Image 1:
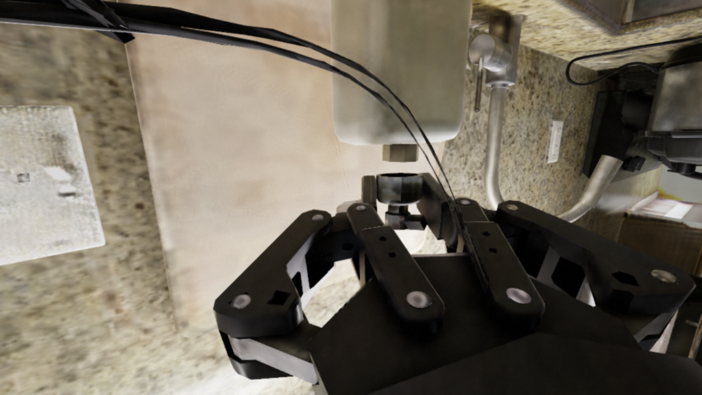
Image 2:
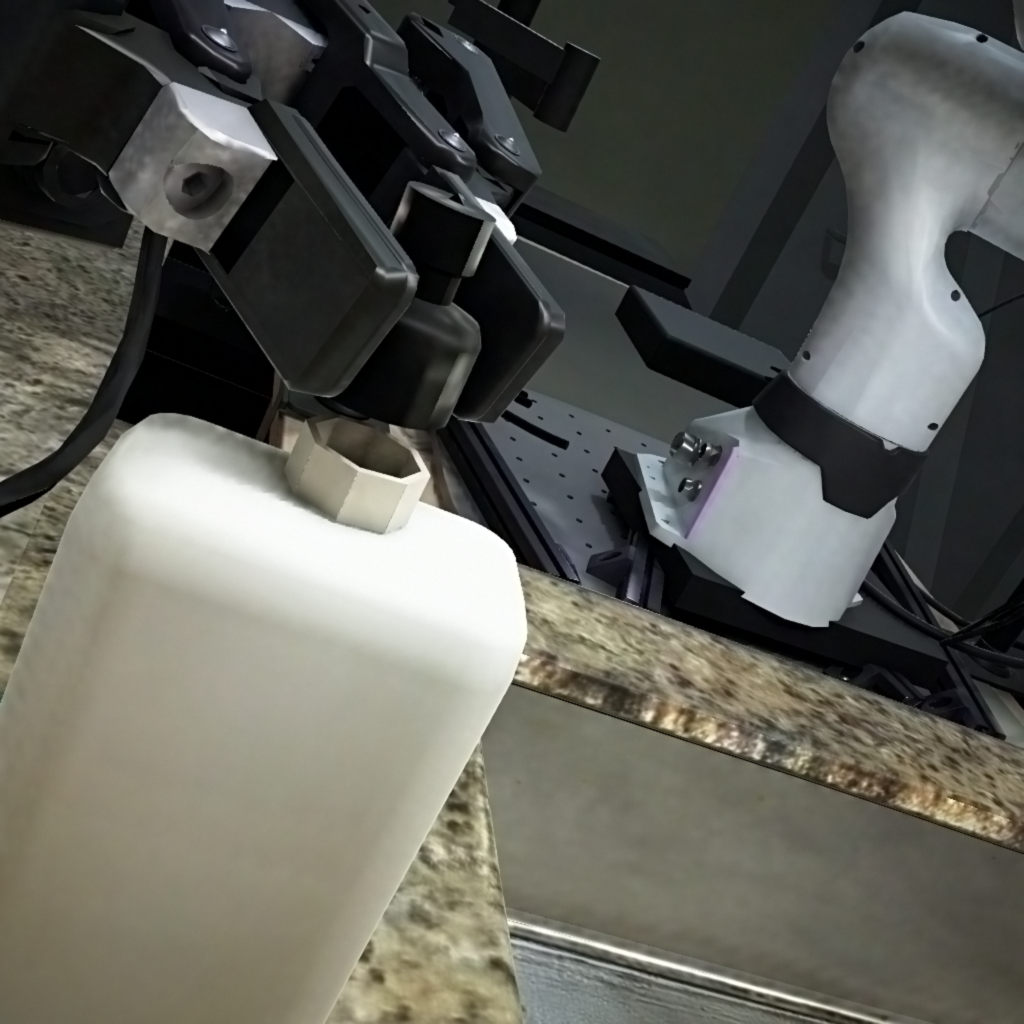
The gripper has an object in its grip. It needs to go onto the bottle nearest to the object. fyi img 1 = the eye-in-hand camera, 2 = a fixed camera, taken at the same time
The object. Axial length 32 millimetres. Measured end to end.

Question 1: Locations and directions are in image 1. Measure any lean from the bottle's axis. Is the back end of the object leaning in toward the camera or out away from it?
toward

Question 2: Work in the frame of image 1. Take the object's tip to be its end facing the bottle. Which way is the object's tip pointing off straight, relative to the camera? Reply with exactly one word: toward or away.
away

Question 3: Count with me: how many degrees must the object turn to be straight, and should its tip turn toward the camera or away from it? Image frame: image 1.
2 degrees, toward the camera.

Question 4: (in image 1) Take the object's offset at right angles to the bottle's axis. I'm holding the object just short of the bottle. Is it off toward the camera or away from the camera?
It's off toward the camera.
